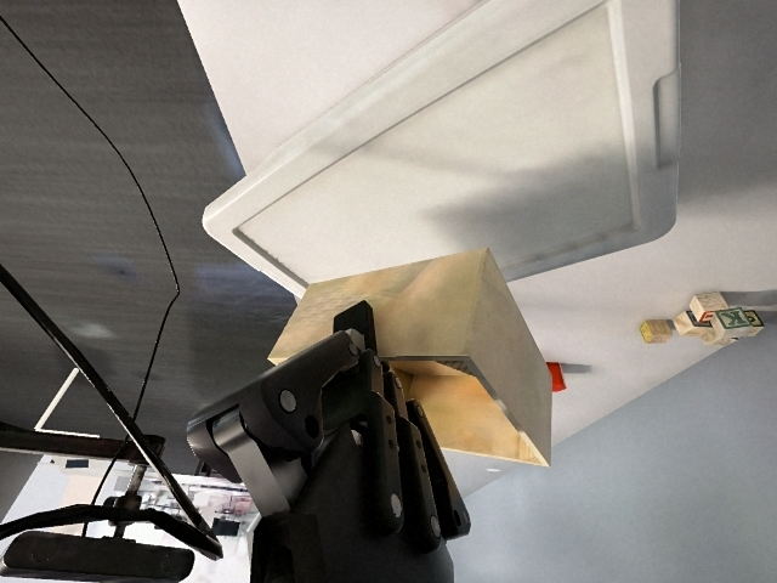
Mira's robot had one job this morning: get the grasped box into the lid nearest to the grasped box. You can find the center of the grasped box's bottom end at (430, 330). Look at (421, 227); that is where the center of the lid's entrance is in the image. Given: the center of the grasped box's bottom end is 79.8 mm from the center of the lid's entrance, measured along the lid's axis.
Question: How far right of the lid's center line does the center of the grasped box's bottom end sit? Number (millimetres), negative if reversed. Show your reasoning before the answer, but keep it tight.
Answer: Leading end at (430, 330), lid at (421, 227)
Gap along the axis ≈ 79.8 mm
Pushed straight in, it lands at (431, 248)
Its miss has a component of 9.9 px right
Scale that way ≈ 1.22 px/mm
Offset = 9.9 / 1.22 = 8.1 mm
So: +8.1

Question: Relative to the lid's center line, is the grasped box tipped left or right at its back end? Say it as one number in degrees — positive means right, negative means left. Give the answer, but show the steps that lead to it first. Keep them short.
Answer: Leading end at (430, 330)
50 mm back along its center line: (412, 396)
If it were straight, that would be at (430, 399)
The difference has a component of 17.7 px left
At about 1.61 px/mm, that's 17.7 / 1.61 = 11.0 mm
Its back end leans asin(11.0 / 50) = 13° that way, so its leading end points right
So: -13

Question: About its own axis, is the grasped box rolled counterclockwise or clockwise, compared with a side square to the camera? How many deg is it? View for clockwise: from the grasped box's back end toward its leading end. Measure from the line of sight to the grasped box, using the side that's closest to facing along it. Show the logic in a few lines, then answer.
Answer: Across its leading end, its midline runs from (361, 334) to (526, 323)
Square to the camera, that would run from (344, 305) to (524, 356)
So it's rolled about 35° counterclockwise
So: 35° counterclockwise

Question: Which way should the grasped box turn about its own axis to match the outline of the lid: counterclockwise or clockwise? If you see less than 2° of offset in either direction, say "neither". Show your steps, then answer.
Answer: Across its leading end, its midline runs from (361, 334) to (526, 323)
Matched to the lid, that would run from (361, 334) to (526, 323)
So it's rolled about 0°
So: neither

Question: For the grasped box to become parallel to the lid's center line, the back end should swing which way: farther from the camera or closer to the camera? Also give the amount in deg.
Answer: 1° farther

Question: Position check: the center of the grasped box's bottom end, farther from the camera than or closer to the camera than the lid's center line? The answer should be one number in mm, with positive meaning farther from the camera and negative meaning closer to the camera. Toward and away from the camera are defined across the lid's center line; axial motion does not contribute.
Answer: +24.4
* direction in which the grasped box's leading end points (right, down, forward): [0.30, -0.77, 0.57]
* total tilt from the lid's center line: 13°
